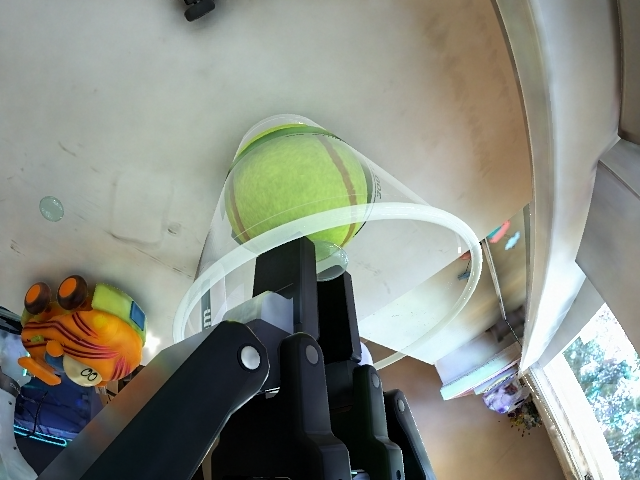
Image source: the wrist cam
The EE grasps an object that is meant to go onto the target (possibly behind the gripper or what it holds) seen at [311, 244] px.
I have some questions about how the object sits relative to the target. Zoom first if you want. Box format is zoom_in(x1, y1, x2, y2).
zoom_in(270, 210, 370, 310)
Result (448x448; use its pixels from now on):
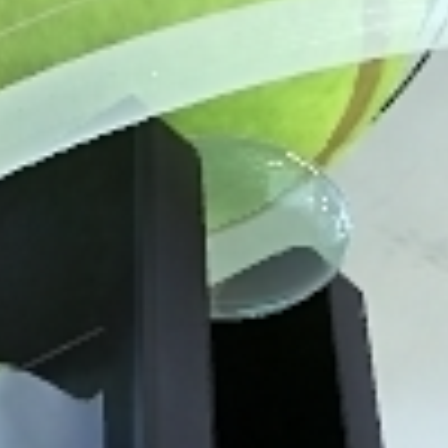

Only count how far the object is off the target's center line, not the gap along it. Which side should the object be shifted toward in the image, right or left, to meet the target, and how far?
Left, 2 mm

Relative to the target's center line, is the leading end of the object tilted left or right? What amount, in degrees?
Right, 16.6°

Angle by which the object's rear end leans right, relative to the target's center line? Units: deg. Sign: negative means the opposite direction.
-16.6

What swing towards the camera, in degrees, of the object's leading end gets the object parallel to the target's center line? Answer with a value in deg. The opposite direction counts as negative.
-1.1

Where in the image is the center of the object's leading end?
(223, 201)

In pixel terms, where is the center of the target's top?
(186, 152)

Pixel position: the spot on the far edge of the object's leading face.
(246, 270)

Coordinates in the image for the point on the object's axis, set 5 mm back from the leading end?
(221, 251)

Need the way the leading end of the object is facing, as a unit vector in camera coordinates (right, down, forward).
[0.03, -0.76, 0.65]

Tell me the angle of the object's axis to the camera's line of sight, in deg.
52.4°

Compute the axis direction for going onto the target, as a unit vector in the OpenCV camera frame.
[-0.25, -0.69, 0.69]

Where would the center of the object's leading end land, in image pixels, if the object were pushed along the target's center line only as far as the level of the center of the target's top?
(205, 148)

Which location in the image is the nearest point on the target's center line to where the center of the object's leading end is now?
(204, 206)

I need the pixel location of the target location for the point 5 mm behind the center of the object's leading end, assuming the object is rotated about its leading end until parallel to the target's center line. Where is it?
(238, 247)
